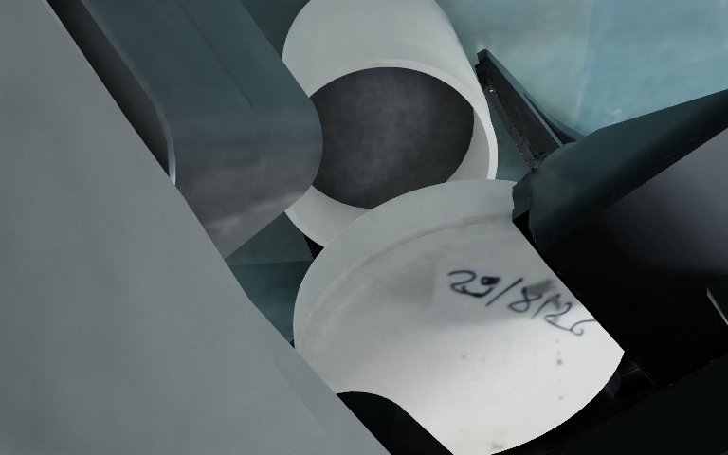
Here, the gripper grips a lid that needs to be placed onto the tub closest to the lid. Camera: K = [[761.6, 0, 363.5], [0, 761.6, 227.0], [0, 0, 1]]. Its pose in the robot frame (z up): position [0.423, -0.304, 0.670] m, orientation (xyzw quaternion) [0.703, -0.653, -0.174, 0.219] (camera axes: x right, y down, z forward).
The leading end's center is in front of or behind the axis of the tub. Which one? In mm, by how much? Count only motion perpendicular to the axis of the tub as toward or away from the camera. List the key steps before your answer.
Leading end at x=451, y=306, tub at x=384, y=167
Gap along the axis ≈ 39.9 mm
Pushed straight on, it lands at x=428, y=203
Its miss has a component of 43.5 px away from the viewer
Scale that way ≈ 3.65 px/mm
Offset = 43.5 / 3.65 = 11.9 mm
Final answer: Behind, 11.9 mm
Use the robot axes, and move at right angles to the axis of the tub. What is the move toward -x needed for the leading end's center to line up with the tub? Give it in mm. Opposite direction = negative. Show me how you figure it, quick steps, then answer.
Move to the right ≈ -8.7 mm, along [0.27, -0.96, 0.00]
Move away from the viewer ≈ -11.9 mm, along [-0.96, -0.27, 0.00]
x: -8.7 × 0.27 + -11.9 × -0.96 = 9.1 mm
Final answer: -9.1
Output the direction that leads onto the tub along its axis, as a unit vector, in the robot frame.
[0.00, 0.00, -1.00]
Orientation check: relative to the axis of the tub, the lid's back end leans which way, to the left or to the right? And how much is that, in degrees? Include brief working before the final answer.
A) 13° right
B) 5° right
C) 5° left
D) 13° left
Leading end at x=451, y=306
10 mm back along its center line: x=464, y=344
If it were straight, that would be at x=458, y=340
The difference has a component of 4.5 px to the right
At about 5.38 px/mm, that's 4.5 / 5.38 = 0.8 mm
Its back end leans asin(0.8 / 10) = 5° that way, so its leading end points to the left
Final answer: B
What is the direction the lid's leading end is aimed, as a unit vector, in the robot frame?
[0.10, 0.12, -0.99]
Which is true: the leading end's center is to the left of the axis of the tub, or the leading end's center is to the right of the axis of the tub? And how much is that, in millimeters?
Right, 8.7 mm
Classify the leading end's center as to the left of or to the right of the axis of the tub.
Right
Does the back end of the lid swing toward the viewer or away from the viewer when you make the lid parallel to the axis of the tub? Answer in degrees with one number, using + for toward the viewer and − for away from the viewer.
7
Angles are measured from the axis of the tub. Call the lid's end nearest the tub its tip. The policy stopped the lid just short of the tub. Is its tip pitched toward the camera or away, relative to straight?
Its tip is pitched toward the camera.
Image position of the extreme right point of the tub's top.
x=498, y=146
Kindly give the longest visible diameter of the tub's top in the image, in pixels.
226 px
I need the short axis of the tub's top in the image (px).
201 px
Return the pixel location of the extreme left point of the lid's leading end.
x=297, y=343
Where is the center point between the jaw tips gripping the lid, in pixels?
x=434, y=272
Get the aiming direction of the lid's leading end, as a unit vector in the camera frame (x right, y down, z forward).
[-0.15, -0.62, 0.77]
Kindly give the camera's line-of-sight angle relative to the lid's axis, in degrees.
47°
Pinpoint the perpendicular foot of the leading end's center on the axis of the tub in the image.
x=398, y=266
